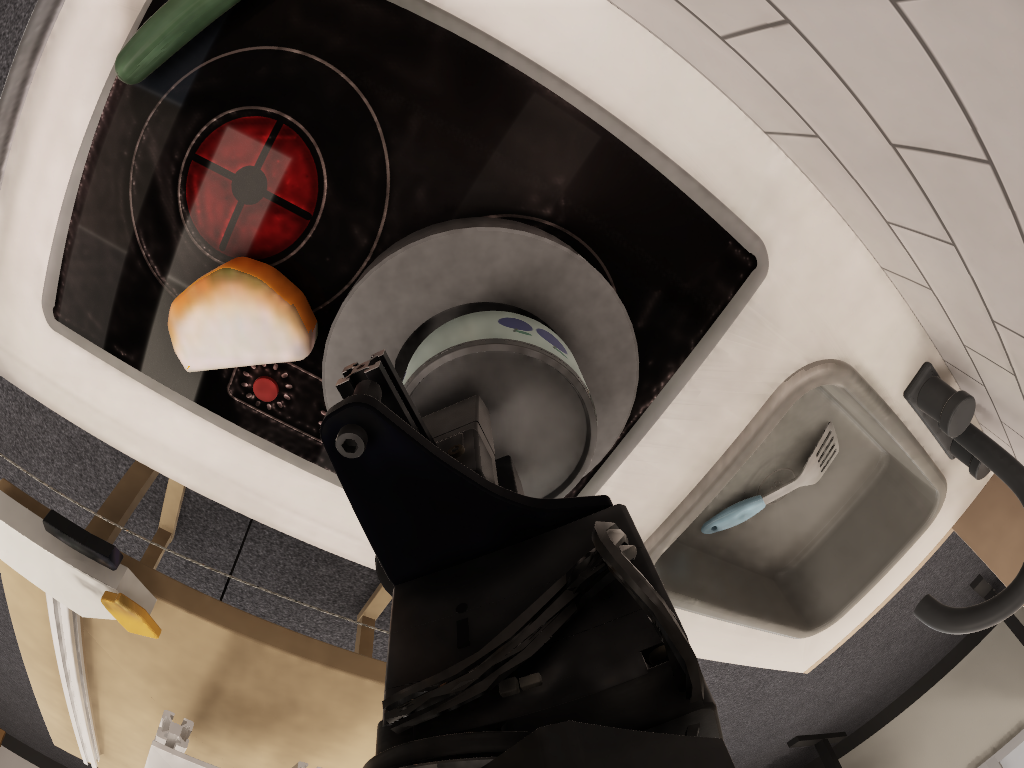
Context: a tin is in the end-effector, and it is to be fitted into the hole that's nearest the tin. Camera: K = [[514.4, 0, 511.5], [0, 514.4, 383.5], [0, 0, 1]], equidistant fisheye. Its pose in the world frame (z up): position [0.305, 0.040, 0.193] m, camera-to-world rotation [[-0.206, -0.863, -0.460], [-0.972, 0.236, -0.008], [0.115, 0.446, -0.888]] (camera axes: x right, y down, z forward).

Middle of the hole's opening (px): x=483, y=391
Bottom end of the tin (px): x=492, y=397
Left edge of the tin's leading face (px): x=404, y=409
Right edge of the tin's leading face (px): x=582, y=385
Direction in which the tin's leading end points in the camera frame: [-0.05, -0.42, 0.91]
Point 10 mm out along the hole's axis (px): x=485, y=404
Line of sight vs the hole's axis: 28°
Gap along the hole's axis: 5 mm
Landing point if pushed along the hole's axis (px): x=491, y=391
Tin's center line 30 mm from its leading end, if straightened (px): x=501, y=444
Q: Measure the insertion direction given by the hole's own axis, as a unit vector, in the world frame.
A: [0.00, 0.00, -1.00]
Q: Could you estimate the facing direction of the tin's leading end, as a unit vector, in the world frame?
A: [-0.05, -0.05, -1.00]
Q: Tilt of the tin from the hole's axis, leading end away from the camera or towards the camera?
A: Away
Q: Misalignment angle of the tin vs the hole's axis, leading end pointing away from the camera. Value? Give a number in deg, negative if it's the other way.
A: 2
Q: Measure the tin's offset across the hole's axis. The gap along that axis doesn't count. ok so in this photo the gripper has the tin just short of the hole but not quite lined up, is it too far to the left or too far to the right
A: too far to the right
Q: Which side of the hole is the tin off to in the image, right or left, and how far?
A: Right, 3 mm
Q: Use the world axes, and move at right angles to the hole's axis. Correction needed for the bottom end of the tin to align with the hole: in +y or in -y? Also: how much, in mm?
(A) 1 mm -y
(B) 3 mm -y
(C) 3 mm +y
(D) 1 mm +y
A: C
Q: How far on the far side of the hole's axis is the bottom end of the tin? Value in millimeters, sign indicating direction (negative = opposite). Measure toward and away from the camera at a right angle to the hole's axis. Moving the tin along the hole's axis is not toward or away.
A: 1
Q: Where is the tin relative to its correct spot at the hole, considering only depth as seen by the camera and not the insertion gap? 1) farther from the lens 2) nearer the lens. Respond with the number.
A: 1
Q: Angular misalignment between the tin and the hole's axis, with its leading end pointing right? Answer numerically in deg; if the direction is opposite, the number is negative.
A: 3
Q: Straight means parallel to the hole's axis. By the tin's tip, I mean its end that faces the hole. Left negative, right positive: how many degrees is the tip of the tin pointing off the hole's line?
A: 3°
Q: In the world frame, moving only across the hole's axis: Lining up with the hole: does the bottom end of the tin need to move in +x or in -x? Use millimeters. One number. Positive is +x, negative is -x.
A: 1
